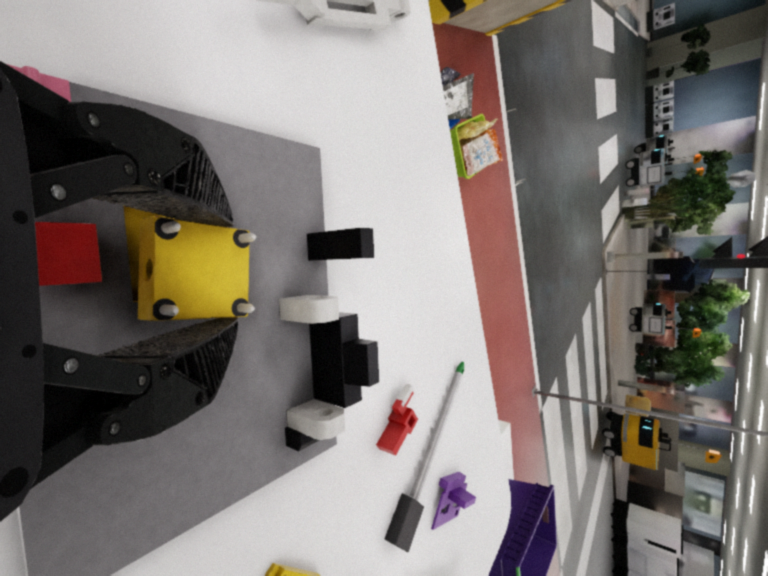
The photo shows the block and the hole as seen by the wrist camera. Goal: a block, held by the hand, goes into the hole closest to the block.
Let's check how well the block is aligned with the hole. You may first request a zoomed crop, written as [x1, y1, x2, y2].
[70, 160, 300, 390]
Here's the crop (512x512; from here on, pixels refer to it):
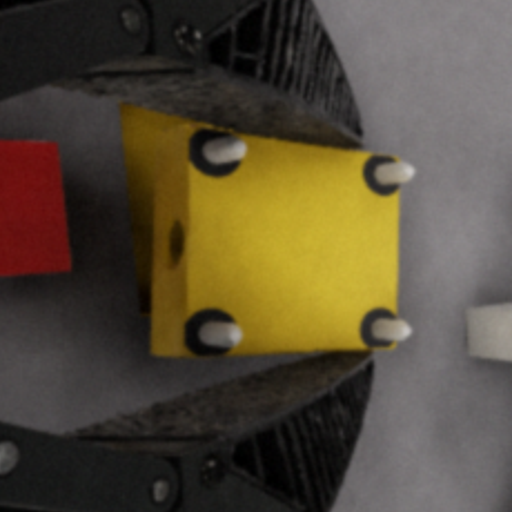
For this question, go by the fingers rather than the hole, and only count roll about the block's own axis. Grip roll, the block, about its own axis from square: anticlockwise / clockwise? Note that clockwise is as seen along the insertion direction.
clockwise
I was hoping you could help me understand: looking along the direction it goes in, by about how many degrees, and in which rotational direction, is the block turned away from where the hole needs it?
6.4° clockwise
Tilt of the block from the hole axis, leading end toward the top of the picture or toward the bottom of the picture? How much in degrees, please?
down, 0.6°
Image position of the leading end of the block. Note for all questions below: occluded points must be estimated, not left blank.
[264, 249]
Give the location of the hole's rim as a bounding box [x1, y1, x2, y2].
[116, 95, 351, 320]
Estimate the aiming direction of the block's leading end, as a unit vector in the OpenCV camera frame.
[-0.78, -0.01, 0.62]
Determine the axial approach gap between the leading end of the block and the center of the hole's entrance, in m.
0.0088 m
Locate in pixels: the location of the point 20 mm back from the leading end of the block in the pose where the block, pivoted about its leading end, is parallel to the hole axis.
[305, 248]
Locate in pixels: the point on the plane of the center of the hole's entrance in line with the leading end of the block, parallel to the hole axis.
[248, 249]
